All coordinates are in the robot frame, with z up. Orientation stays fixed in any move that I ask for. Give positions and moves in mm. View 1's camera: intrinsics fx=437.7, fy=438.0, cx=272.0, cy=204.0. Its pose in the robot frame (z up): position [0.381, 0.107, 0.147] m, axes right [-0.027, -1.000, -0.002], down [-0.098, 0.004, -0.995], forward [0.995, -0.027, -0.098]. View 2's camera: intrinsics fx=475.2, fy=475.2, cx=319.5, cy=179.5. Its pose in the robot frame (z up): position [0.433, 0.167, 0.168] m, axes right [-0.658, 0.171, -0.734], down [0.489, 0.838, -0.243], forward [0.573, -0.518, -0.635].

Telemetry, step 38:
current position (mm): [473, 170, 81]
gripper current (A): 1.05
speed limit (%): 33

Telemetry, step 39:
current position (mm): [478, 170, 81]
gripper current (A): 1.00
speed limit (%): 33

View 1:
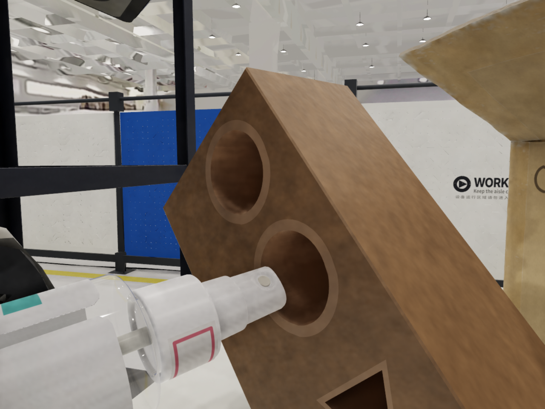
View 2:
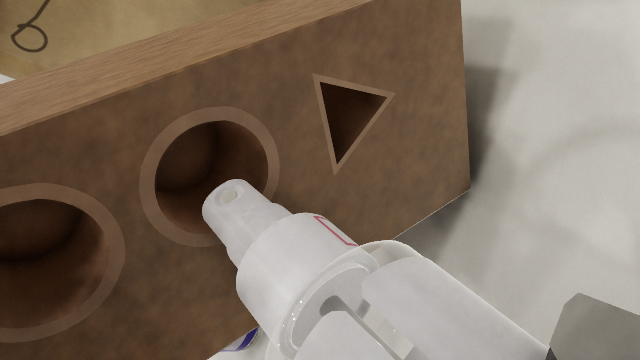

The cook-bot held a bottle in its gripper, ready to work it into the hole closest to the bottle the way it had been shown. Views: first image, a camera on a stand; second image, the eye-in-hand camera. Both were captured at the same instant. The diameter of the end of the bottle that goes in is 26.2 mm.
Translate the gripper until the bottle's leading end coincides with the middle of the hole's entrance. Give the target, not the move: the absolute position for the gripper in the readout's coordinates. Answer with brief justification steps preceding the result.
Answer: Now at [478, 170, 81]
Move by [0, -6, 3]
x: 478 + 0 = 478
y: 170 - 6 = 164
z: 81 + 3 = 84
Final answer: [478, 164, 84]
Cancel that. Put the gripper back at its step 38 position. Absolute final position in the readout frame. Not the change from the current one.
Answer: [473, 170, 81]
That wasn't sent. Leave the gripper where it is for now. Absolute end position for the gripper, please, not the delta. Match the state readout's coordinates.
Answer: [478, 170, 81]
